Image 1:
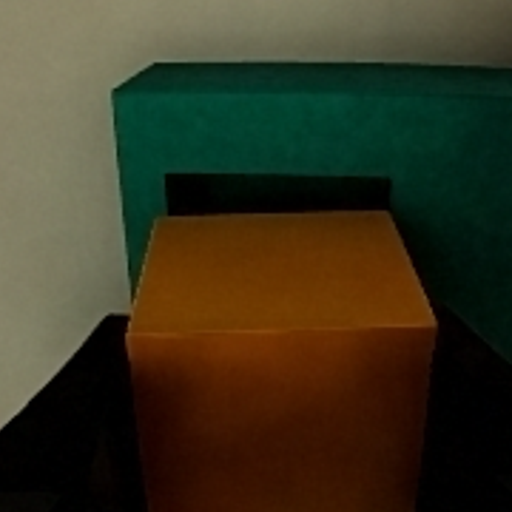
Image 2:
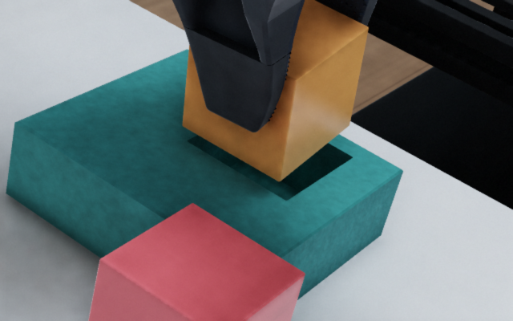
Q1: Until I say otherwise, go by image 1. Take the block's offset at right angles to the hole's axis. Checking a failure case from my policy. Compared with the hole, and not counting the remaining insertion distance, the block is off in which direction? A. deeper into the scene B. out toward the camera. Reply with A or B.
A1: A
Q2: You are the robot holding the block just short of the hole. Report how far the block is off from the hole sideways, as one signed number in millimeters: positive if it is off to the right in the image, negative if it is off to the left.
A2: +1.3 mm
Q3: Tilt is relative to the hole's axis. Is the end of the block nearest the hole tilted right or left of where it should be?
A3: left
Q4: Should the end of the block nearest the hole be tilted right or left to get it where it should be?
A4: right
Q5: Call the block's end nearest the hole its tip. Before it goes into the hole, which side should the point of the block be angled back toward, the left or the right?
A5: It should be angled back toward the right.
